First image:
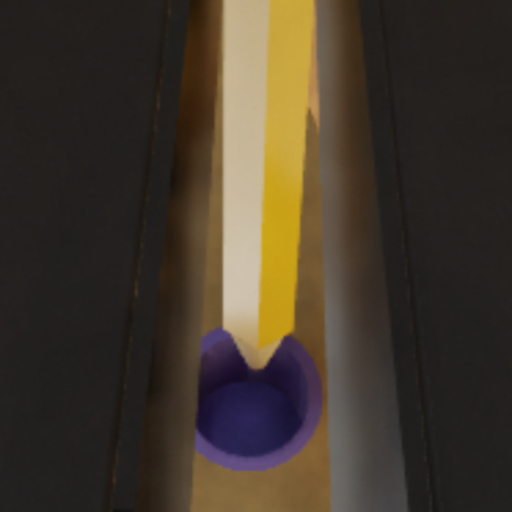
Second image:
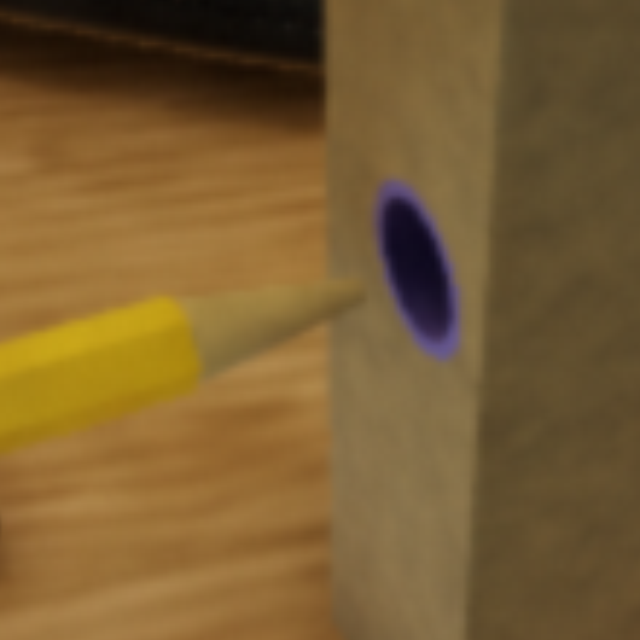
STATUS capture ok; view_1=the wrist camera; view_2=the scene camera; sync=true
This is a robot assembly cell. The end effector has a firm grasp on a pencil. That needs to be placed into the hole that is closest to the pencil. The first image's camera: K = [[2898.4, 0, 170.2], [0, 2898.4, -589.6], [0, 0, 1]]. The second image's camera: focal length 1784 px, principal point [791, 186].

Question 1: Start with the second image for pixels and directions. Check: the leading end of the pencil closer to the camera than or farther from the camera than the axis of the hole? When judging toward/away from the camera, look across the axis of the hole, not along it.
Farther
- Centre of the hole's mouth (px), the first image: [247, 395]
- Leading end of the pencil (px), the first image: [256, 358]
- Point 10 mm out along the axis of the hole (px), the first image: [248, 361]
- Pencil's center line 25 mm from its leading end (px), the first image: [259, 273]
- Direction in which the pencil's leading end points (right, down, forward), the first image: [0.01, 0.58, 0.81]
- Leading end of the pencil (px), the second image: [361, 289]
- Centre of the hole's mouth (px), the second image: [416, 269]
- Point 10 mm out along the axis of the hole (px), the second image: [297, 307]
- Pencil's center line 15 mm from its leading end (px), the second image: [177, 345]
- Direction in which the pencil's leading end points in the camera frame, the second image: [0.79, -0.25, 0.56]
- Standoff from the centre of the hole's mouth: 0.4 cm
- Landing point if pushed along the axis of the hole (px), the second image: [406, 275]
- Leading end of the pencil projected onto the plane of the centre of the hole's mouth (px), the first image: [256, 372]
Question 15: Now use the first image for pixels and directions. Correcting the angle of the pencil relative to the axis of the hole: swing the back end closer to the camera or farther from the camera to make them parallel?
Farther
